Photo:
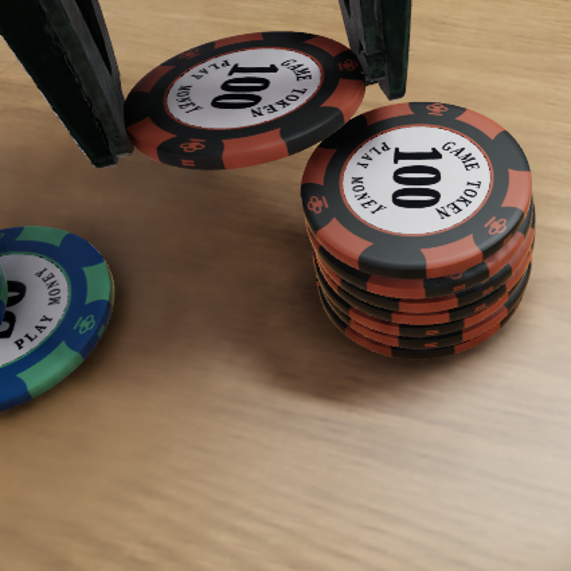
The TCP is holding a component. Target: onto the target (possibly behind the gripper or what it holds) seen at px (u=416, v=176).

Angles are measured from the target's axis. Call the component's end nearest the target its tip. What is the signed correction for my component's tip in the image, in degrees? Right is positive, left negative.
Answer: -2°
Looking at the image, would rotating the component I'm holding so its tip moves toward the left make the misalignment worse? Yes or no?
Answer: No
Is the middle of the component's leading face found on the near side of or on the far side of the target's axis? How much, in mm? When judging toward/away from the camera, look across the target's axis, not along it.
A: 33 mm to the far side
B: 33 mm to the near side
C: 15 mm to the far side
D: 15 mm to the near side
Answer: C
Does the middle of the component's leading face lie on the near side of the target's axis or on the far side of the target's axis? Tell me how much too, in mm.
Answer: 15 mm to the far side
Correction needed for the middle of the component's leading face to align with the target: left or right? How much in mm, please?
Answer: 26 mm right
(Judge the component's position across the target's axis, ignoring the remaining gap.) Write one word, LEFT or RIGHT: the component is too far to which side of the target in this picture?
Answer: LEFT
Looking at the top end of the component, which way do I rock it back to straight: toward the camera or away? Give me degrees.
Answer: Toward the camera, 10°
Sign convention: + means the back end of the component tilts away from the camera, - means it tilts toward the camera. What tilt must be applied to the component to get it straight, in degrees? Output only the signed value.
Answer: -10
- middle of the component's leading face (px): [249, 102]
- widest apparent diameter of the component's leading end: 244 px
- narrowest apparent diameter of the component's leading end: 119 px
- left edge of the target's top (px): [298, 195]
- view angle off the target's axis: 44°
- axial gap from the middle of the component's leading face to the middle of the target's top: 9 mm
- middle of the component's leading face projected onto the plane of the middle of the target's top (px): [259, 142]
